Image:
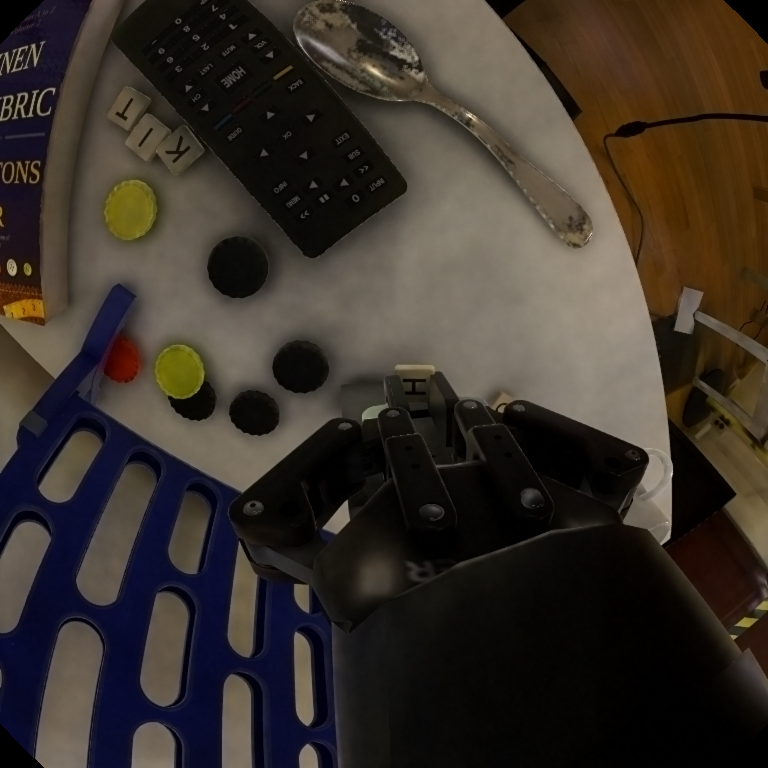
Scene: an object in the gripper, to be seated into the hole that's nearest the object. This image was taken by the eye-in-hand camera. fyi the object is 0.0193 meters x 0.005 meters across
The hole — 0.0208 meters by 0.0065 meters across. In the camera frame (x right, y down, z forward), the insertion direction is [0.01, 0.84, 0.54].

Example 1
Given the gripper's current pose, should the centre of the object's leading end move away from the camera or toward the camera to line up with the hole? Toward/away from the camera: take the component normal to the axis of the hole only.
away
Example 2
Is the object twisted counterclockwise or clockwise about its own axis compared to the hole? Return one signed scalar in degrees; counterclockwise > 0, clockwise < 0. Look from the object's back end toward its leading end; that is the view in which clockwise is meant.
-12
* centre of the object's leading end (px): [414, 400]
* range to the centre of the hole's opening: 18.7 cm
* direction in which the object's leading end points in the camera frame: [0.03, 0.87, 0.49]
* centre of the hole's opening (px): [414, 414]
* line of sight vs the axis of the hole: 52 degrees
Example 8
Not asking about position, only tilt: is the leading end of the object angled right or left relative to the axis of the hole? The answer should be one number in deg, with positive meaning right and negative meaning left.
1
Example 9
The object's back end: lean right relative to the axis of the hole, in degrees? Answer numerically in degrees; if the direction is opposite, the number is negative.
-1
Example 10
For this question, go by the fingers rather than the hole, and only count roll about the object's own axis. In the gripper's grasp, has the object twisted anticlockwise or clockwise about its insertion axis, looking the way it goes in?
Clockwise
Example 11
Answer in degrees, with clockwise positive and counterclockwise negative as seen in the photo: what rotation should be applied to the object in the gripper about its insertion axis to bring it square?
-10°
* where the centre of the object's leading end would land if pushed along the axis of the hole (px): [413, 416]
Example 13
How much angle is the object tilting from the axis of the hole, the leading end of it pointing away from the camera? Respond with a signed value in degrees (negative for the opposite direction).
-3
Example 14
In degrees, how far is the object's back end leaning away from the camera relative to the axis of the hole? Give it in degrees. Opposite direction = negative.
3
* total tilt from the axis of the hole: 4 degrees
